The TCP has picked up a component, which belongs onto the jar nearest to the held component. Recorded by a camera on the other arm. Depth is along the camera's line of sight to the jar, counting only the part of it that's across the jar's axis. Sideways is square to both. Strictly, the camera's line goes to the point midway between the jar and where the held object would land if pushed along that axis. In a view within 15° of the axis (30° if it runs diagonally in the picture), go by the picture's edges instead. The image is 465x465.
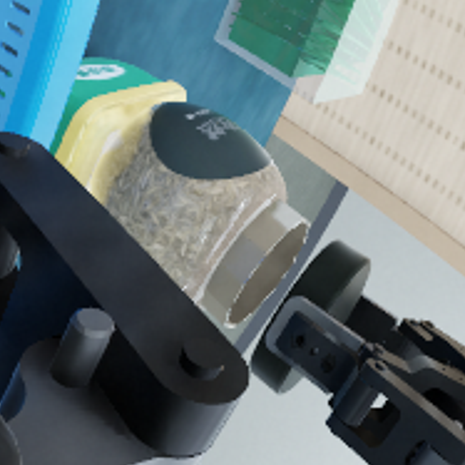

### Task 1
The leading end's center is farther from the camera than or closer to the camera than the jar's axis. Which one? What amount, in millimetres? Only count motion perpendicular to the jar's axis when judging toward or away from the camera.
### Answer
Unclear from this view: somewhere between 10 mm closer and 11 mm farther. I'd look again from closer, or from another side.
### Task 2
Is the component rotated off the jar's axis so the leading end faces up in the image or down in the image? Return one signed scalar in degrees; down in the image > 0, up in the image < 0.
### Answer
4.5
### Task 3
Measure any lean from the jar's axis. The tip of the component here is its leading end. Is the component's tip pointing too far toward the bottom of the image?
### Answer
Yes
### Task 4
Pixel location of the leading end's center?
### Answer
(295, 305)
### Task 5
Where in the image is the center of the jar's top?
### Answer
(269, 274)
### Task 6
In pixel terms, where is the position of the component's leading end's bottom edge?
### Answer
(249, 370)
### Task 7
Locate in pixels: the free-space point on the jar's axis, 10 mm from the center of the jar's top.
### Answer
(284, 288)
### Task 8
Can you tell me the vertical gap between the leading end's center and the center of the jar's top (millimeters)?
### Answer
21
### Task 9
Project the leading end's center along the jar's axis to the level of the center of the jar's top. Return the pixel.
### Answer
(263, 277)
